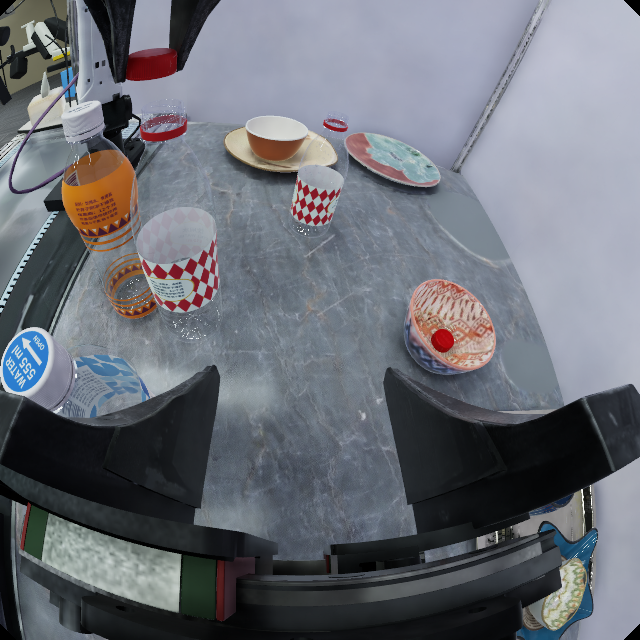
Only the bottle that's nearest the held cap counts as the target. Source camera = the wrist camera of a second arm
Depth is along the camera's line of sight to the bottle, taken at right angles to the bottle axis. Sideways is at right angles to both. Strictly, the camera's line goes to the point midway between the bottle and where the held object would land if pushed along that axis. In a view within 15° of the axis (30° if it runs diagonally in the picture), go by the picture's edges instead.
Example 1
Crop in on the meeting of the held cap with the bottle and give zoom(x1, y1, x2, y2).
zoom(100, 20, 220, 140)
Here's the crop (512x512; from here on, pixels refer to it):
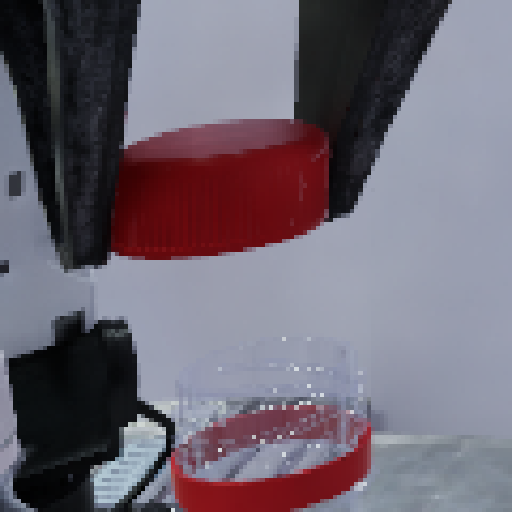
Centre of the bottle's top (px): (266, 362)
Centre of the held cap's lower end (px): (216, 227)
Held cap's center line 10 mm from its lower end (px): (218, 157)
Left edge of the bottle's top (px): (175, 379)
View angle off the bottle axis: 72°
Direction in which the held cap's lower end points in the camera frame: [-0.27, 0.48, 0.83]
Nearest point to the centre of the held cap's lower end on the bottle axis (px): (263, 228)
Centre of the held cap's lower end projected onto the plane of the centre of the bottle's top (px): (222, 358)
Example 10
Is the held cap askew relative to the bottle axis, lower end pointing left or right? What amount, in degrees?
Left, 2°
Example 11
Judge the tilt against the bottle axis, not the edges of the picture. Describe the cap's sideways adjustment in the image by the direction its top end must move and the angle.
Left, 2°
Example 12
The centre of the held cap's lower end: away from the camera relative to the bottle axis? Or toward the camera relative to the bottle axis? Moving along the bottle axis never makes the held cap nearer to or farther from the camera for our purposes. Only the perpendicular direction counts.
Away
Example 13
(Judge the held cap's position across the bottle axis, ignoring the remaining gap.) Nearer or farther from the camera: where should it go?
nearer
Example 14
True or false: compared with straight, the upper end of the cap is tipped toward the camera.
True
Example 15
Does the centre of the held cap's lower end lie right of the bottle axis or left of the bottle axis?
Left
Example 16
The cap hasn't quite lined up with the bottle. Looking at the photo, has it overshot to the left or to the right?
It has overshot to the left.
